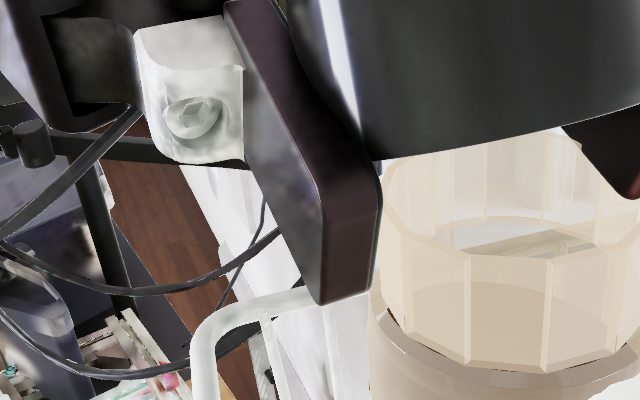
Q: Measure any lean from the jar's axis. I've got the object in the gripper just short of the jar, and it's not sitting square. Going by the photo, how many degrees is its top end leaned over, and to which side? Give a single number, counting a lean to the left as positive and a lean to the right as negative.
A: 12°
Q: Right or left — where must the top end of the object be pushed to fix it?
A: It must be pushed to the right.
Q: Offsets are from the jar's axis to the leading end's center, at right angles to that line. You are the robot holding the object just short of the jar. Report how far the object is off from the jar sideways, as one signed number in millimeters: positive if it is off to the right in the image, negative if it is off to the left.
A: -3.4 mm
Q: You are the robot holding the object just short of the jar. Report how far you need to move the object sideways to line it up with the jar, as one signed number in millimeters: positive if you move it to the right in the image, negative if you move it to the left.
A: +3.4 mm
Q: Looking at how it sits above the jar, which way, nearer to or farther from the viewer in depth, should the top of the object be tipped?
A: Toward the viewer
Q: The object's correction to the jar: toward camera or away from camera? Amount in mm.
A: Away from camera, 2.9 mm.
